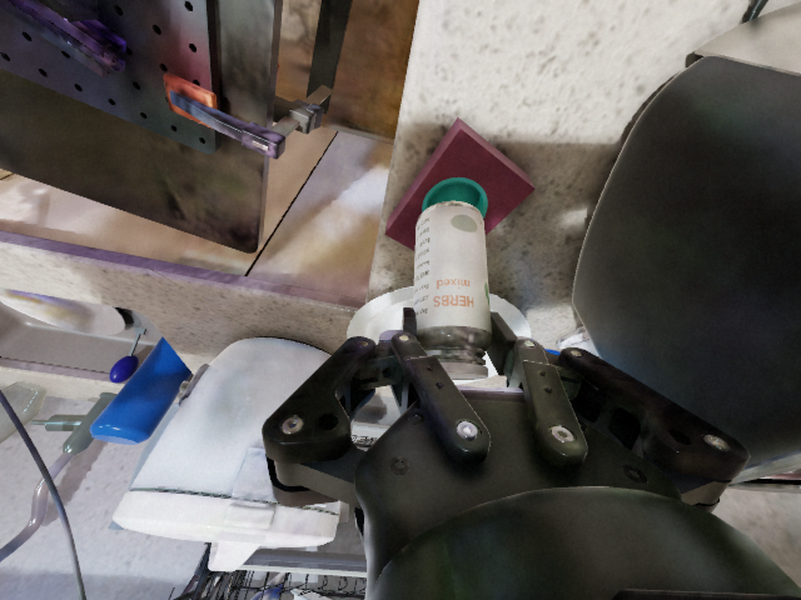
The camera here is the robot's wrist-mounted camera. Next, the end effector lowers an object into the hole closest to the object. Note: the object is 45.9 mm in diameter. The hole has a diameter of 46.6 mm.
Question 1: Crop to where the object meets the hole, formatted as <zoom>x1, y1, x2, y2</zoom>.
<zoom>260, 0, 680, 420</zoom>
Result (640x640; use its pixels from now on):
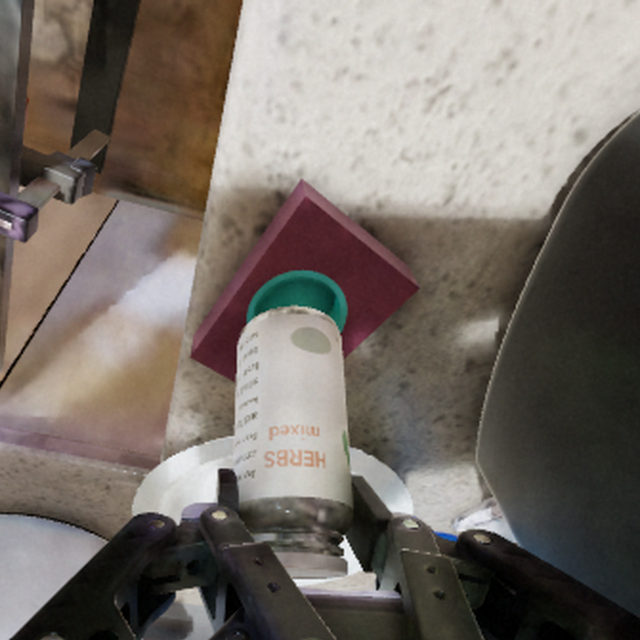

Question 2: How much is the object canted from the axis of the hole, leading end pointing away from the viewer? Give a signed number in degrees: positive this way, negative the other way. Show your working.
If it were straight, the object would be seen about 33° from end-on
It's seen about 53° from end-on
Its back end leans 53 - 33 = 20° away from the viewer, so its leading end points toward the viewer
Answer: -20

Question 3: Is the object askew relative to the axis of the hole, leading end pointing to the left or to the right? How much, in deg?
Right, 4°

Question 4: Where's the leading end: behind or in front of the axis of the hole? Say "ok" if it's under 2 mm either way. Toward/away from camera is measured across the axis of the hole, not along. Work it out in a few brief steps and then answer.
Leading end at x=288, y=336, hole at x=296, y=319
Gap along the axis ≈ 37.9 mm
Pushed straight in, it lands at x=284, y=296
Its miss has a component of 24.6 px toward the viewer
Scale that way ≈ 1.73 px/mm
Offset = 24.6 / 1.73 = 14.2 mm
Answer: In front

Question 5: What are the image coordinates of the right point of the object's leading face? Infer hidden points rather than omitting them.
x=337, y=331

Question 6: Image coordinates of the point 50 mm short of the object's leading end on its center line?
x=289, y=436

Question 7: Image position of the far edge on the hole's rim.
x=299, y=355

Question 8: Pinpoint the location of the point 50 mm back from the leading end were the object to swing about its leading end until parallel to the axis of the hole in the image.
x=294, y=410
